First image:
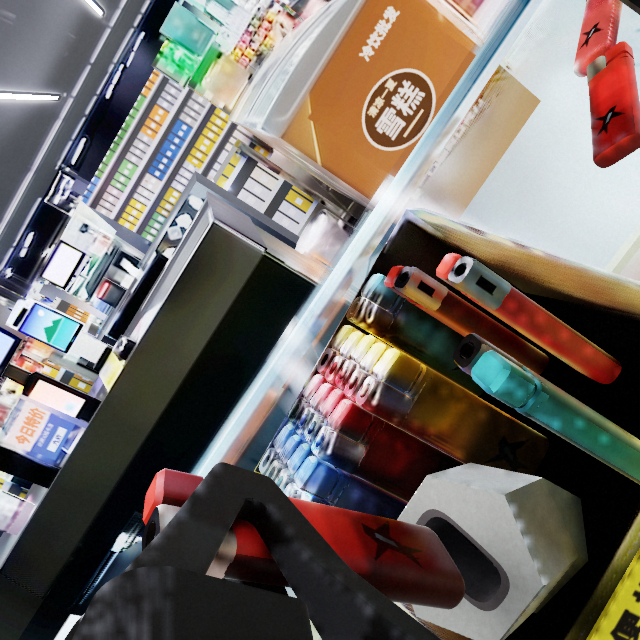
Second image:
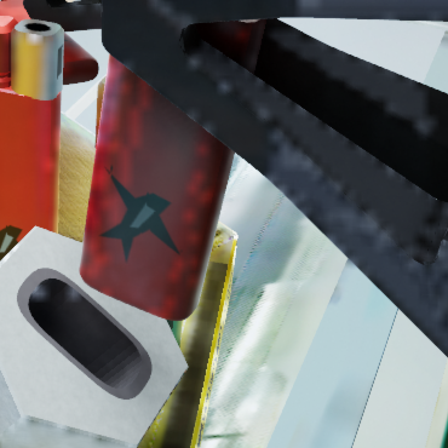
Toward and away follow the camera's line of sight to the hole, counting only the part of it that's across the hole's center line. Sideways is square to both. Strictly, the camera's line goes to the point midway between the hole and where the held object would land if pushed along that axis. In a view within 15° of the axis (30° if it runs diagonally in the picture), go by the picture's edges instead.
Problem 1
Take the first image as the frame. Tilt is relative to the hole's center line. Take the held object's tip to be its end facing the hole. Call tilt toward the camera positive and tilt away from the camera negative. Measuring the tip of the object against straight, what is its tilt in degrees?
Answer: +10°
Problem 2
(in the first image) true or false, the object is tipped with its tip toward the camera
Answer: true
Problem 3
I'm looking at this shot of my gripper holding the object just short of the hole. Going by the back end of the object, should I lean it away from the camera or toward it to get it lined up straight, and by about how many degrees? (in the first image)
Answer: Toward the camera, 10°
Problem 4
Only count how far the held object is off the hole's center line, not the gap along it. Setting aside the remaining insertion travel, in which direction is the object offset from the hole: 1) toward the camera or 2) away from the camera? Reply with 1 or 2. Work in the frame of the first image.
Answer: 1
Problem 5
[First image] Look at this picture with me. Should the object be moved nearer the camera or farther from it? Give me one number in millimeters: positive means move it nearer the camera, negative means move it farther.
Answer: -3.0 mm
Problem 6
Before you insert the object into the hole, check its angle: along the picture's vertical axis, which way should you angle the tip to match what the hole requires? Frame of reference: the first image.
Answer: Up
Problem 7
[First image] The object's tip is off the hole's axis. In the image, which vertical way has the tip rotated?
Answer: Down
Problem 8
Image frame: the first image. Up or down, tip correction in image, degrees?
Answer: Up 26°
